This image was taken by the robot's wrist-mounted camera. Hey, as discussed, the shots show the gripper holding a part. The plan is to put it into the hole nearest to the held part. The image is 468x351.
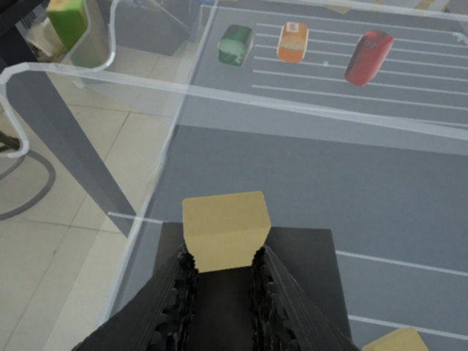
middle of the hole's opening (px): (225, 252)
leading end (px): (223, 253)
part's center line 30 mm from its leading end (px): (225, 215)
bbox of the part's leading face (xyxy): [191, 235, 255, 274]
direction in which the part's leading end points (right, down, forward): [-0.05, 0.57, 0.82]
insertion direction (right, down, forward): [-0.04, 0.56, 0.83]
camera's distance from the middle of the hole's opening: 9.8 cm
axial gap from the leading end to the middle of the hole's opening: 4.6 mm
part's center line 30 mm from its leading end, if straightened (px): (223, 217)
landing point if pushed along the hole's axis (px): (223, 257)

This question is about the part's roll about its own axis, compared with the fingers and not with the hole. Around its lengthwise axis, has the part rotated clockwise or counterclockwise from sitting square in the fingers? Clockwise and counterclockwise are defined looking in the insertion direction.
counterclockwise

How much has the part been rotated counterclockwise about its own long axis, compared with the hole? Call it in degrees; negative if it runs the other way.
10.3

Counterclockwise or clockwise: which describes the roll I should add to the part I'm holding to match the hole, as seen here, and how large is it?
Clockwise, 10.3°.

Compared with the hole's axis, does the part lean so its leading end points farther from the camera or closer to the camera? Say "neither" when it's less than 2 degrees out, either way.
neither

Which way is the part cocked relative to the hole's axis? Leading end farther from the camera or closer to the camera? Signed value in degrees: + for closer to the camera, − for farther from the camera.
0.9

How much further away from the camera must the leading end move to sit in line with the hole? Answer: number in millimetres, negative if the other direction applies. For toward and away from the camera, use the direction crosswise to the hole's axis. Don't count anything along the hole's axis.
2.0

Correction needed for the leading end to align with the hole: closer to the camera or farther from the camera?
farther
